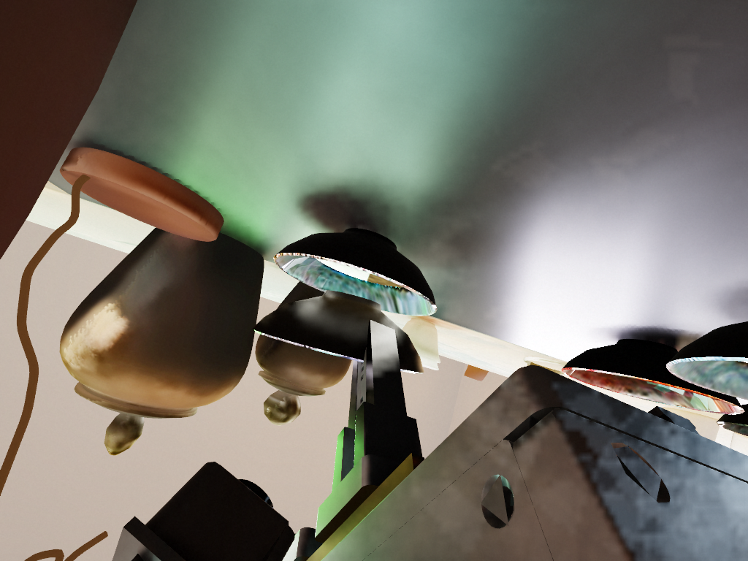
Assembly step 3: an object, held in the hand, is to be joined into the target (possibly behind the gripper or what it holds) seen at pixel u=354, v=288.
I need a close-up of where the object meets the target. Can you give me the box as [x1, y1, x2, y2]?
[200, 150, 520, 470]
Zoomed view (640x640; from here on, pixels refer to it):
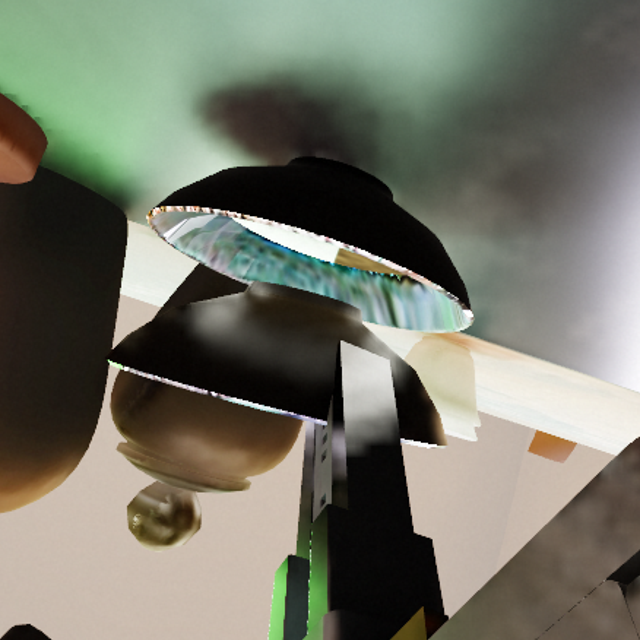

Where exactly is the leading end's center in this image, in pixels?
(306, 297)

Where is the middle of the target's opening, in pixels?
(309, 278)

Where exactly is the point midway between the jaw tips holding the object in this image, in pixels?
(348, 377)

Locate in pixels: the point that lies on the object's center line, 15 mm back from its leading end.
(290, 355)

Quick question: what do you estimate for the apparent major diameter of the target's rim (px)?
325 px

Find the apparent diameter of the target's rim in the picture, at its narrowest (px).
64 px

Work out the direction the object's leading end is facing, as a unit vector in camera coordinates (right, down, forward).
[0.25, -0.95, 0.17]

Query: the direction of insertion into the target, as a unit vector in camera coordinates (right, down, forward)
[0.29, -0.93, 0.23]

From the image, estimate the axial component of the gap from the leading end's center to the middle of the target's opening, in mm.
4.8 mm

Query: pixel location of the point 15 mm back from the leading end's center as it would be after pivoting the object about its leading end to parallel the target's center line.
(287, 354)

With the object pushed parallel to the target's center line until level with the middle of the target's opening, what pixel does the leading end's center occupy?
(312, 279)

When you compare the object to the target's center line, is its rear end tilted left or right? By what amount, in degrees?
Right, 3°

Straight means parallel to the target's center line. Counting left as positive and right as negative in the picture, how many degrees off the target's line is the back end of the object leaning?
-3°

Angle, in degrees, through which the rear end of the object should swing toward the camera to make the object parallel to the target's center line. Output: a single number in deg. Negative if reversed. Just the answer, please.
3

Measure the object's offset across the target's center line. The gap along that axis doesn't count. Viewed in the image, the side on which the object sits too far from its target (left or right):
Right

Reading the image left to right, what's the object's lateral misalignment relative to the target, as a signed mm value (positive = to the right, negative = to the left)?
+0.8 mm
